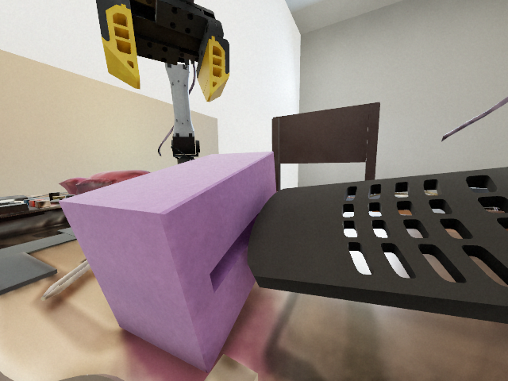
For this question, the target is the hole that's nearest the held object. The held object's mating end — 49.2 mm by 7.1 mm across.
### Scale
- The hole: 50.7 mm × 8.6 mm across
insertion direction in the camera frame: [-0.91, -0.04, 0.40]
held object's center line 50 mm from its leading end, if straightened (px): (397, 244)
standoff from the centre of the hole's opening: 3.2 mm
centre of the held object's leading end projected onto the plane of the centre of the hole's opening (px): (251, 226)
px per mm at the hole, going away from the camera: 1.0

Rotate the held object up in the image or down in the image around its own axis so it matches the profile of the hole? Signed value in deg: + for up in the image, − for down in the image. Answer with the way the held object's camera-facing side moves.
14

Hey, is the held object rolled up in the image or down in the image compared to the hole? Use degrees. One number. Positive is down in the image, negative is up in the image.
14
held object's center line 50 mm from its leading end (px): (397, 225)
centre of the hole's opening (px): (246, 237)
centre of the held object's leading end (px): (257, 226)
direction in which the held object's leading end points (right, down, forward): [-0.90, 0.09, 0.43]

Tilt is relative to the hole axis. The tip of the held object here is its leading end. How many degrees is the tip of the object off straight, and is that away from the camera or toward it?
4°, away from the camera

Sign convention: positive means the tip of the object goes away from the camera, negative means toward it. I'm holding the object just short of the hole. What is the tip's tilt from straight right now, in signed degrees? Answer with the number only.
4
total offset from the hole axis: 5.9 mm
